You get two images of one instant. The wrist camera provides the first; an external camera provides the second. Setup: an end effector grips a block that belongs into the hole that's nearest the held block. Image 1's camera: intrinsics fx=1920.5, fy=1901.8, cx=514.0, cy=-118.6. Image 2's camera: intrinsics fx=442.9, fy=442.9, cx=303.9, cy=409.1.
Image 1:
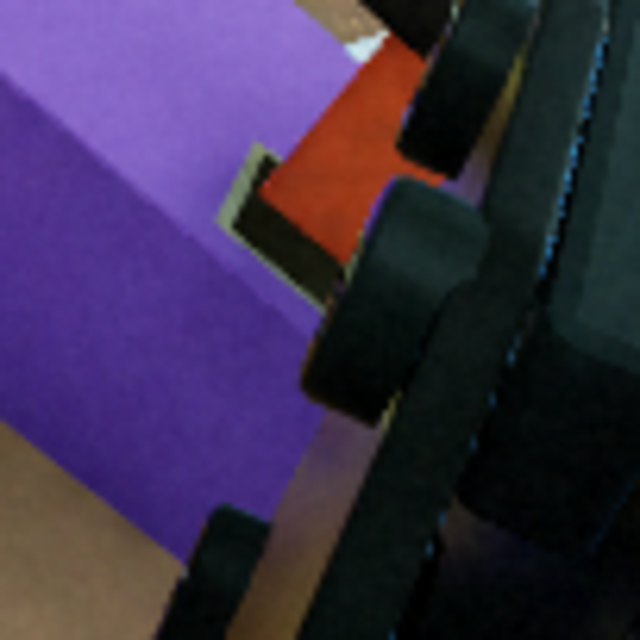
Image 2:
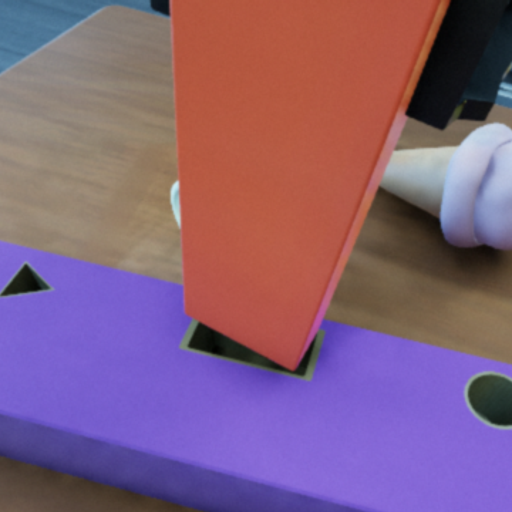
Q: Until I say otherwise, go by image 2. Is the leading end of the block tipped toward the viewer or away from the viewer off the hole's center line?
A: away

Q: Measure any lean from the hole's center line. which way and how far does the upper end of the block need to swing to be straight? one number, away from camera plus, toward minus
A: +5°

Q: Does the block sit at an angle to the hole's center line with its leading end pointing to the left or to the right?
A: left

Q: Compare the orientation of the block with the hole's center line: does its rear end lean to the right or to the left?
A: right

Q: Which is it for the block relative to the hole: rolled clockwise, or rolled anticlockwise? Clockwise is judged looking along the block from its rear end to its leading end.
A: clockwise

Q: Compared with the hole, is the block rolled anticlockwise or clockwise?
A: clockwise
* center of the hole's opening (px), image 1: [348, 274]
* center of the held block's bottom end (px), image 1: [383, 251]
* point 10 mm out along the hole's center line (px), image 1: [410, 225]
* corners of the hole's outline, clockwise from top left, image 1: [266, 151], [456, 315], [433, 400], [230, 228]
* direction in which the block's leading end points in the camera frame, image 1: [-0.58, 0.71, 0.40]
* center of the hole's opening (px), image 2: [254, 339]
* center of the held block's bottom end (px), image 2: [252, 323]
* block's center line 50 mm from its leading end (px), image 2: [293, 102]
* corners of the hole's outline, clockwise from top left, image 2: [207, 304], [318, 331], [304, 376], [186, 347]
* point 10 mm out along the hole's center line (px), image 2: [252, 311]
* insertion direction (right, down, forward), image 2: [-0.07, 0.49, 0.87]
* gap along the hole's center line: 5.4 mm
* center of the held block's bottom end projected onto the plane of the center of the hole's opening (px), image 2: [253, 337]
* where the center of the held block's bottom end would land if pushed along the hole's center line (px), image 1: [349, 277]

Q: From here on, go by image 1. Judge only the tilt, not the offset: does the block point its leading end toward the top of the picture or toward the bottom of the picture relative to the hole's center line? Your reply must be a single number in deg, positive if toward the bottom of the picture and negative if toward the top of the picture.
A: +9

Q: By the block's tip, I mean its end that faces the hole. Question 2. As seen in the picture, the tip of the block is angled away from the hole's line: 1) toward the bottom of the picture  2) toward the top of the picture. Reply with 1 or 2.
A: 1
